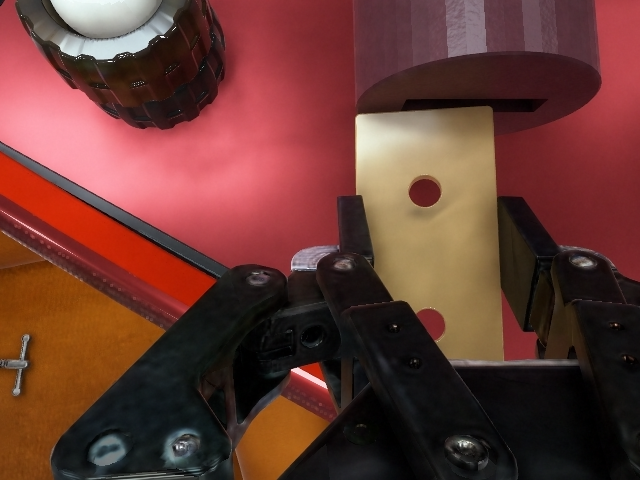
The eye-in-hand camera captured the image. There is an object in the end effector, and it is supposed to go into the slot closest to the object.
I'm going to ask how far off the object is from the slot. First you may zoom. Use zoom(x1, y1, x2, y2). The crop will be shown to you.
zoom(220, 50, 590, 420)
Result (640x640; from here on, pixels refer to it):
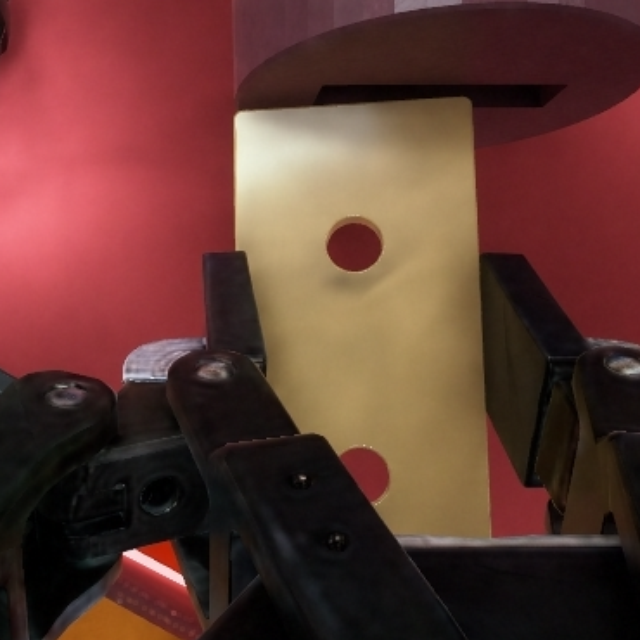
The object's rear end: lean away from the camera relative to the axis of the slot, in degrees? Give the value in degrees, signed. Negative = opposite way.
0
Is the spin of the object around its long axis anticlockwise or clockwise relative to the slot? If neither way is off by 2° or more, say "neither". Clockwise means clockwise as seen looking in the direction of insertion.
anticlockwise
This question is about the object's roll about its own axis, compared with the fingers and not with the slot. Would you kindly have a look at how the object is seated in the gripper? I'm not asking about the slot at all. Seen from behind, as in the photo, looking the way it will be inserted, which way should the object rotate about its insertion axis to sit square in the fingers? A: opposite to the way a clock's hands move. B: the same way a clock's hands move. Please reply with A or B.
B
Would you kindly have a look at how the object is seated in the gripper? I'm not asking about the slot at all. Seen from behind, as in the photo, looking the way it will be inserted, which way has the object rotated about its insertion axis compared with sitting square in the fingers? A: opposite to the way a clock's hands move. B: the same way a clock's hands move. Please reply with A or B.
A
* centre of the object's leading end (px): [350, 112]
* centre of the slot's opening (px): [436, 96]
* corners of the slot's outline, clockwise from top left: [322, 85], [569, 84], [542, 107], [310, 108]
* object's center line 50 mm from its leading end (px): [358, 399]
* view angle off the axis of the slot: 70°
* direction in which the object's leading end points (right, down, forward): [0.00, -0.99, 0.13]
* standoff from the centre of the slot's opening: 1.6 mm
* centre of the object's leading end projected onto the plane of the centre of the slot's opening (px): [349, 103]
